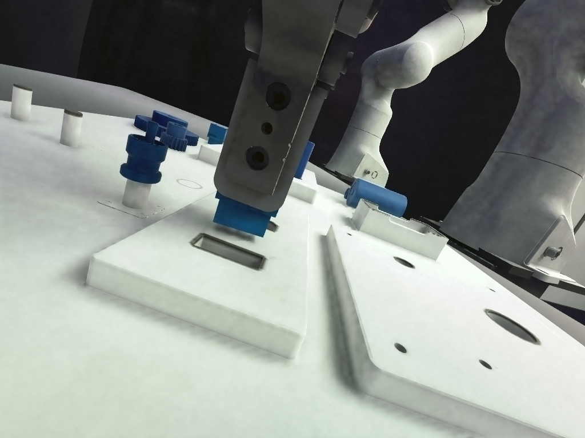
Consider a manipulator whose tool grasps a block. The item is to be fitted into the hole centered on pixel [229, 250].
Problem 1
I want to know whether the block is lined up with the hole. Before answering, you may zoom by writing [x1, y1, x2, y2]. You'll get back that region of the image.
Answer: [150, 160, 300, 310]
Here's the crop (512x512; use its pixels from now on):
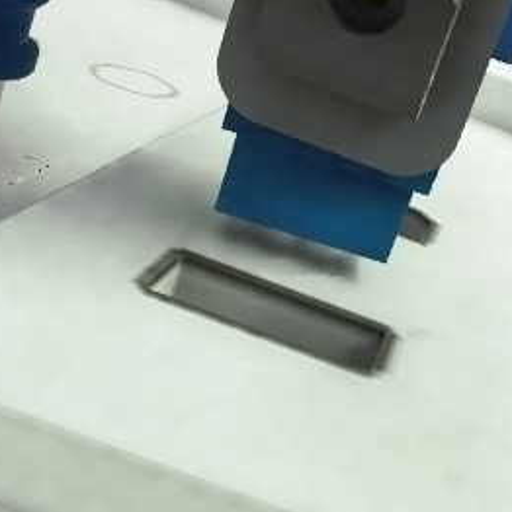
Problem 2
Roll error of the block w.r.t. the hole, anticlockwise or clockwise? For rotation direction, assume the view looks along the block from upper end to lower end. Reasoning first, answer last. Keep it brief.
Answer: Across its lower end, its midline runs from (219, 199) to (388, 253)
Matched to the hole, that would run from (222, 195) to (387, 258)
So it's rolled about 9° anticlockwise
So: Anticlockwise
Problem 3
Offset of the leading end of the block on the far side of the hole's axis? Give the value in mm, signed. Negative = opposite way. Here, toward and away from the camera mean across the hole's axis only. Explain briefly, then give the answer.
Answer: Lower end at (305, 227), hole at (271, 309)
Gap along the axis ≈ 3.1 mm
Pushed straight in, it lands at (295, 253)
Its miss has a component of 59.8 px further from the camera
Scale that way ≈ 4.27 px/mm
Offset = 59.8 / 4.27 = 14.0 mm
So: 14.0
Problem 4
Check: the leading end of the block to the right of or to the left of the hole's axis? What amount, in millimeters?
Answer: 0.5 mm right
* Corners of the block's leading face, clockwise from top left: (224, 190), (388, 242), (387, 265), (213, 210)
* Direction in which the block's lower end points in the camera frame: [-0.36, 0.89, 0.27]
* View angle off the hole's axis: 64 degrees
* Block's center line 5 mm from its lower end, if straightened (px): (320, 183)
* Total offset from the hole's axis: 14.0 mm
